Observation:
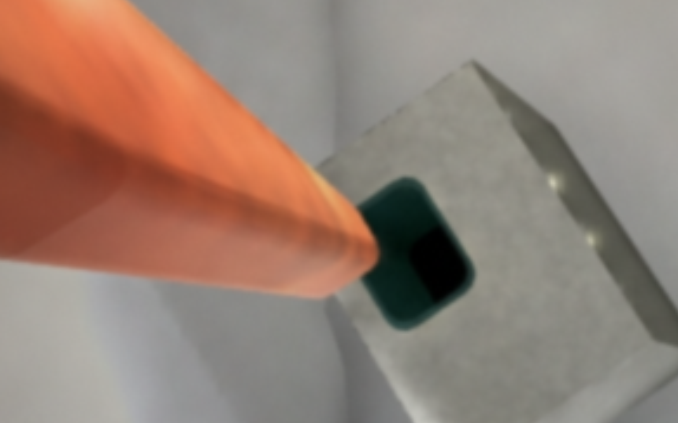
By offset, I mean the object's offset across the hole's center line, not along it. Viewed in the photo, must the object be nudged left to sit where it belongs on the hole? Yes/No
Yes
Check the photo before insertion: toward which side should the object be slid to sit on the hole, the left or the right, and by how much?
The left, 2.5 mm
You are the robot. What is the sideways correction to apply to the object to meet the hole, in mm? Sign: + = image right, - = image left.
-2.5 mm
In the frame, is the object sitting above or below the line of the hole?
Below
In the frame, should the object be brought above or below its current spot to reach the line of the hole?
Above
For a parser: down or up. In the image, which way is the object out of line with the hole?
down
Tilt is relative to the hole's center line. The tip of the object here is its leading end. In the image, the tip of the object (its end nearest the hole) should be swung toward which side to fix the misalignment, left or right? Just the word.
right
